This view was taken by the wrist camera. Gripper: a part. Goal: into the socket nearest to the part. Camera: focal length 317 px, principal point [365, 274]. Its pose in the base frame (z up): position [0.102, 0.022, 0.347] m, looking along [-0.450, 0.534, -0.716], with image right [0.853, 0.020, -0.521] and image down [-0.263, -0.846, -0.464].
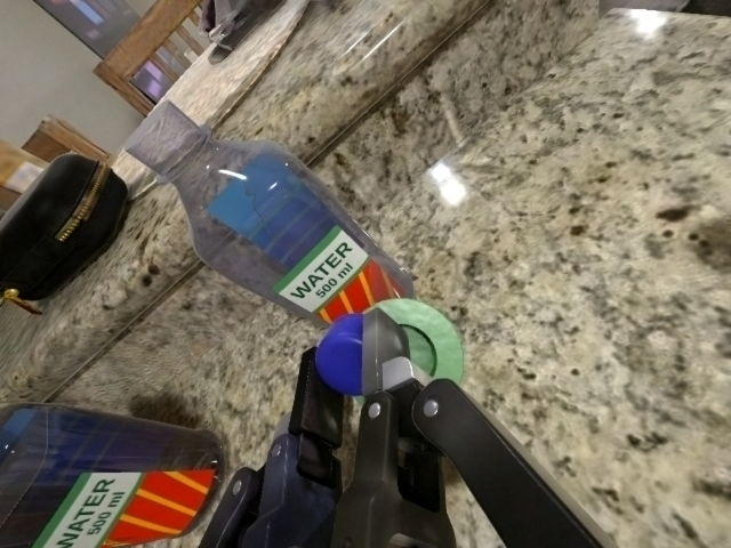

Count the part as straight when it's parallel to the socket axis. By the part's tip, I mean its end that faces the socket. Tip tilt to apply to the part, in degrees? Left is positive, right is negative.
+9°

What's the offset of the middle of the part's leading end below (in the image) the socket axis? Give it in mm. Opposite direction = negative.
-8.4

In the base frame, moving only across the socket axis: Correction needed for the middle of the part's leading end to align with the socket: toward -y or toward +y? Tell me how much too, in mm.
-y, 7.9 mm

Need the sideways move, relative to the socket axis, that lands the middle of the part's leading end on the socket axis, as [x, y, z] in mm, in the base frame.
[14.9, -7.9, -11.7]

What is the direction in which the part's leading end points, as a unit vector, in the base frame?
[-0.12, 0.79, -0.60]

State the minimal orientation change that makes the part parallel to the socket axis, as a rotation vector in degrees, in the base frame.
[-22, 8, 15]

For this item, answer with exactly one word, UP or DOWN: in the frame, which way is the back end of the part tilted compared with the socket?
DOWN
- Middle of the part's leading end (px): [359, 343]
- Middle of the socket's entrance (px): [401, 359]
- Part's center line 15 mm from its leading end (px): [350, 363]
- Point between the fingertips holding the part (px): [354, 341]
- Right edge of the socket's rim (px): [437, 360]
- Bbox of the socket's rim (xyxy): [366, 324, 437, 395]
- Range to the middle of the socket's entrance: 15.5 cm
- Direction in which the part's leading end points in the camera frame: [0.23, -0.36, 0.91]

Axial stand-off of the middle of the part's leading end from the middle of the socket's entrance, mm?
Can't tell exactly when looking along the axis: roughly 2 to 18 mm. A look from the side would help.
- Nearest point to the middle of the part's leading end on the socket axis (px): [402, 363]
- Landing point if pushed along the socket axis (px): [362, 341]
